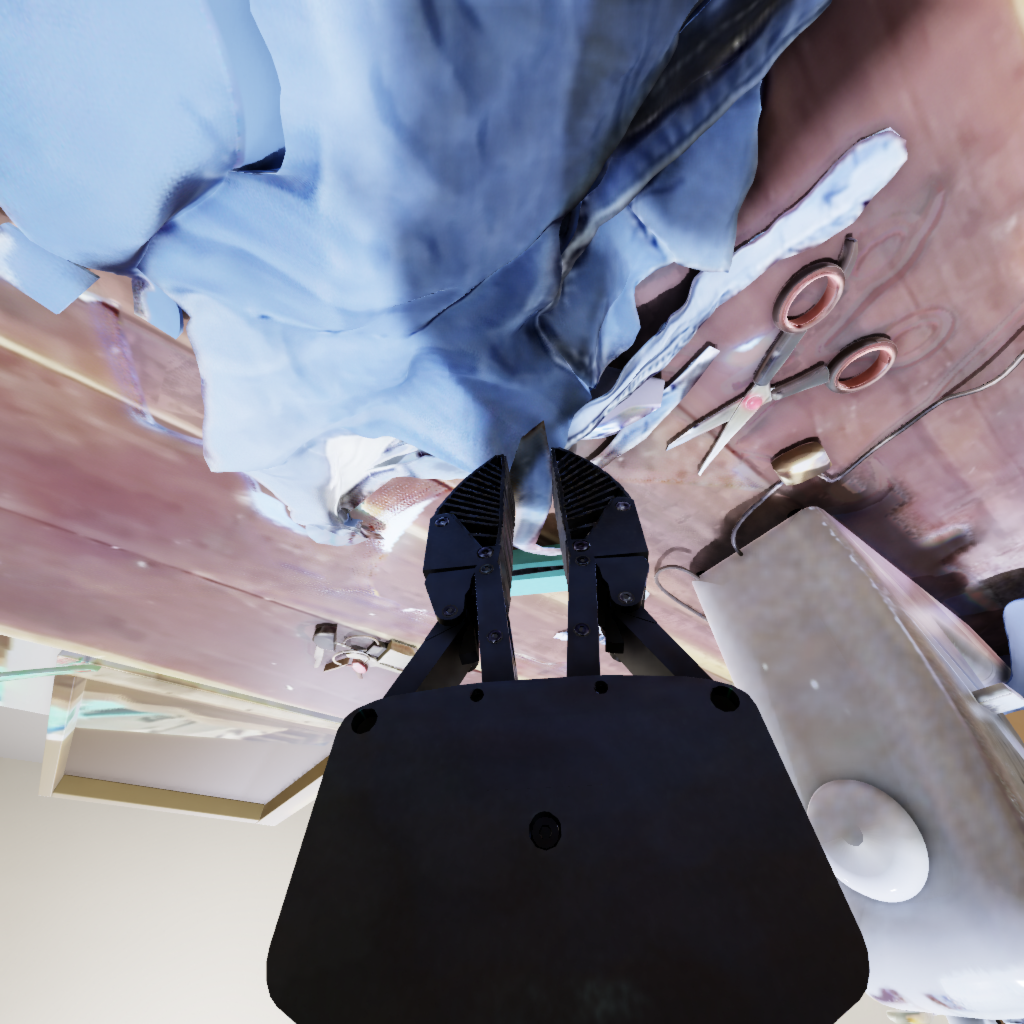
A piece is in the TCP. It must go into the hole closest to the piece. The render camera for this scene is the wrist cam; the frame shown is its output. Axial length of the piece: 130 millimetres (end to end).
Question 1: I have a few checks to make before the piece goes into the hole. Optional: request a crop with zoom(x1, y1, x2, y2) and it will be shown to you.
zoom(420, 370, 680, 630)
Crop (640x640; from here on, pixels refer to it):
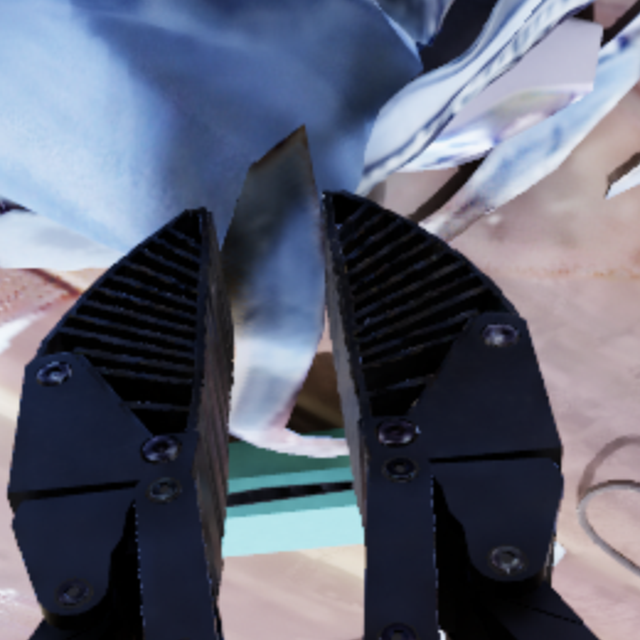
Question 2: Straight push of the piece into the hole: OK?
No. Shift the piece 0.0166 m left and 0.0096 m to the far side. Then slide it straight in.
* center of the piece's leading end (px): [333, 454]
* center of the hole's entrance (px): [281, 492]
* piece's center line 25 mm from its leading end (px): [327, 414]
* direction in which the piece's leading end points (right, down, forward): [0.15, 0.47, 0.87]
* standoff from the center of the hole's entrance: 0.0377 m
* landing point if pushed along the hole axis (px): [344, 508]
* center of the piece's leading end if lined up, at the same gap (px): [264, 438]
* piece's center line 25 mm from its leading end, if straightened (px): [325, 412]
